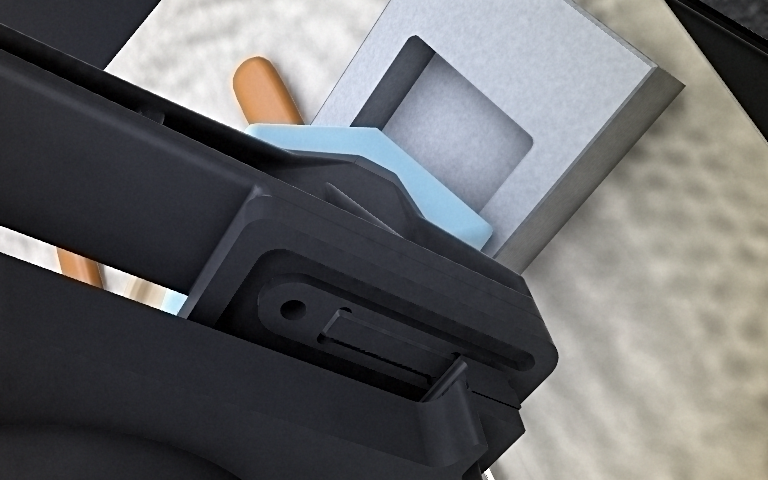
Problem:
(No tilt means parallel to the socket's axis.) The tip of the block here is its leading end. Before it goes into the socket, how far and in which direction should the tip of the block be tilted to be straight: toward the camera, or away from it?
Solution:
2° toward the camera
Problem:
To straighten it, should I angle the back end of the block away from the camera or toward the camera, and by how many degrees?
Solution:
Away from the camera, 2 degrees
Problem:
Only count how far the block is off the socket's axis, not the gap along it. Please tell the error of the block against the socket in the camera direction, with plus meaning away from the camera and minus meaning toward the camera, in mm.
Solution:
+7 mm
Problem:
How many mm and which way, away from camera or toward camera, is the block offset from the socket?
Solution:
7 mm away from the camera.
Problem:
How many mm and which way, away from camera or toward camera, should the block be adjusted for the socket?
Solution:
7 mm toward the camera.
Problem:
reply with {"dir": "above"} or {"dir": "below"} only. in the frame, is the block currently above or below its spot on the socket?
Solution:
{"dir": "below"}
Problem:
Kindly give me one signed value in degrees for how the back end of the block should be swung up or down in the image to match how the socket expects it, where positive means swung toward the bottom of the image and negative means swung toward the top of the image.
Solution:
-4°
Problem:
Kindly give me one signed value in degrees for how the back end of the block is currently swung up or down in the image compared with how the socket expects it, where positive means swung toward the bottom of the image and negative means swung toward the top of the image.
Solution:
+4°
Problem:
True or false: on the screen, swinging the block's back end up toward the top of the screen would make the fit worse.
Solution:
False
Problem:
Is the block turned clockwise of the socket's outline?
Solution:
No.
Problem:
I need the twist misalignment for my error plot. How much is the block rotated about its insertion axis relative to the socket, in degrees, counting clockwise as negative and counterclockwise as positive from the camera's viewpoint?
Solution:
2°
